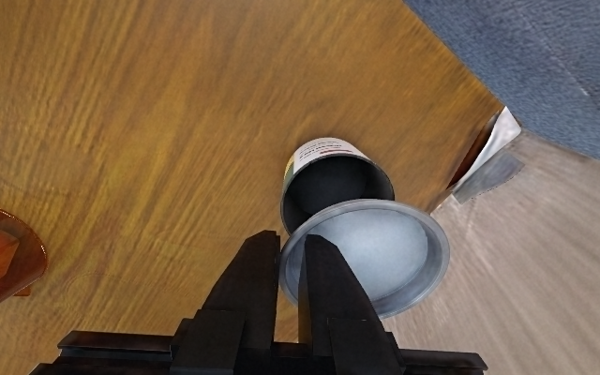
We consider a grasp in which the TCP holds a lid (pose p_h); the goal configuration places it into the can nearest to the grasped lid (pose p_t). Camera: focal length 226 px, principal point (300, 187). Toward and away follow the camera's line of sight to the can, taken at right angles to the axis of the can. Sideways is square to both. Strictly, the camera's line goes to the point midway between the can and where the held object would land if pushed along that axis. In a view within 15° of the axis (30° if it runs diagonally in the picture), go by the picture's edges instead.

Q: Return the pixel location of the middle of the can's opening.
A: (337, 209)
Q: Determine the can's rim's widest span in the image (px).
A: 111
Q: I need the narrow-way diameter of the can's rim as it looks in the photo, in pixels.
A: 98
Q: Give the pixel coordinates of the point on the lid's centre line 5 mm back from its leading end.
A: (360, 266)
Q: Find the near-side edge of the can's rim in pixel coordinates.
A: (318, 159)
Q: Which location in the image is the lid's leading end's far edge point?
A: (373, 298)
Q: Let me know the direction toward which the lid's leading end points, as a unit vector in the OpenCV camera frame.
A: [-0.02, -0.48, 0.88]
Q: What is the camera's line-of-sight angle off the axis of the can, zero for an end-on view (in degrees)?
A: 28
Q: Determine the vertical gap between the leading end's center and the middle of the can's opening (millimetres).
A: 35.7
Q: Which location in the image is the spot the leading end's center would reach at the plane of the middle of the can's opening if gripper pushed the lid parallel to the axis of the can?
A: (341, 217)
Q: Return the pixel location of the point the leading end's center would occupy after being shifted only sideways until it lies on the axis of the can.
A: (352, 247)
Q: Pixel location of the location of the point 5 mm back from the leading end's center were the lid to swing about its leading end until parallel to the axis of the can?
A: (360, 265)
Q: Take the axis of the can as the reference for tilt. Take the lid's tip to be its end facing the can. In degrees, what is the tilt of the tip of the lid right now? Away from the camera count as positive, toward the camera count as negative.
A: -7°
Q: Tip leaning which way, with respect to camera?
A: Toward the camera.
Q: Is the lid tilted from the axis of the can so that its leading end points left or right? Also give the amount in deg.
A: 3 degrees right
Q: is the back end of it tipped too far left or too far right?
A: left
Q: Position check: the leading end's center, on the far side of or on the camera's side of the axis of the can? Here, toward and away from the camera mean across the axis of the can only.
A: far side
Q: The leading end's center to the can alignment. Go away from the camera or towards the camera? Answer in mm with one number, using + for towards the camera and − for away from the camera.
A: 5.4
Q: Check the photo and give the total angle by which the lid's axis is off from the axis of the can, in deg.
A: 8
